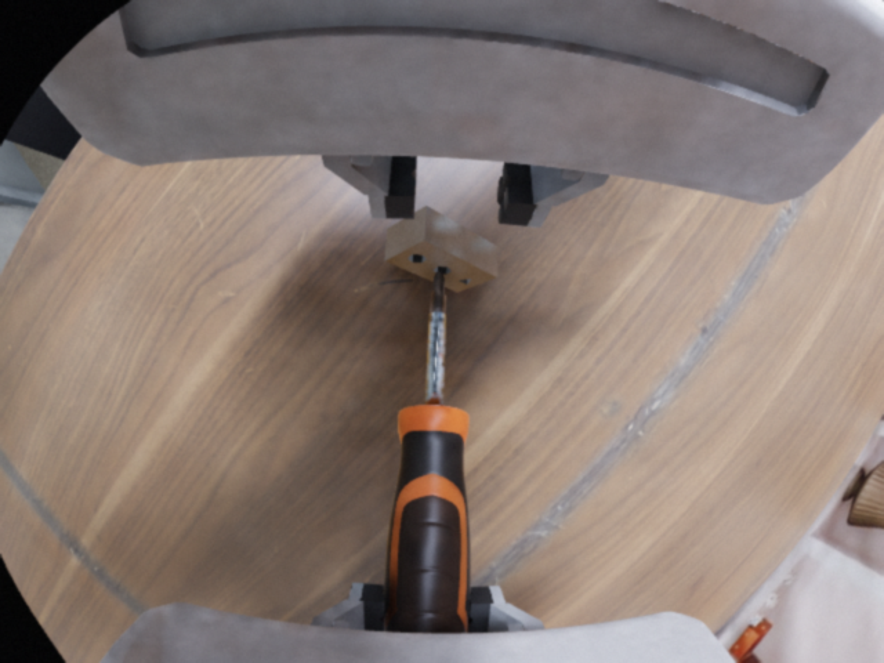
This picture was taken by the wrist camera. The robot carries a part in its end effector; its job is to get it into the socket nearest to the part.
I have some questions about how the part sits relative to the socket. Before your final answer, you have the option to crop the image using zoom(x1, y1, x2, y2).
zoom(360, 200, 500, 340)
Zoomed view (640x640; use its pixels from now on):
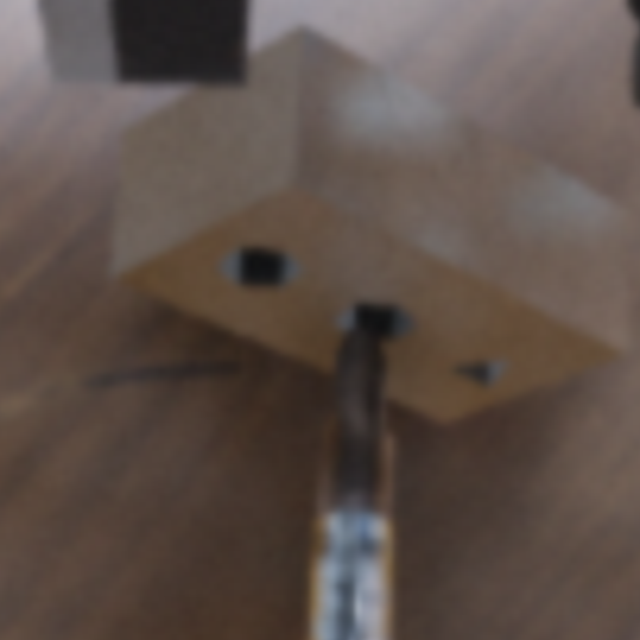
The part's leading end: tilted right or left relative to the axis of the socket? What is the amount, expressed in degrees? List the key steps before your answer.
Leading end at [362, 329]
30 mm back along its center line: [353, 574]
If it were straight, that would be at [354, 581]
The difference has a component of 1.5 px left
At about 9.41 px/mm, that's 1.5 / 9.41 = 0.2 mm
Its tail end leans asin(0.2 / 30) = 0° that way
Answer: 0 degrees
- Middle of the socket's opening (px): [376, 322]
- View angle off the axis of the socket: 63 degrees
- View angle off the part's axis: 59 degrees
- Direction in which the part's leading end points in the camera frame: [0.03, -0.92, 0.39]
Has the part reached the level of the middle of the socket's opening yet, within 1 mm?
Yes
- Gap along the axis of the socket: 0.1 mm
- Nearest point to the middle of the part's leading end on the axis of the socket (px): [376, 323]
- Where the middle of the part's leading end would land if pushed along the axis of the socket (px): [362, 328]
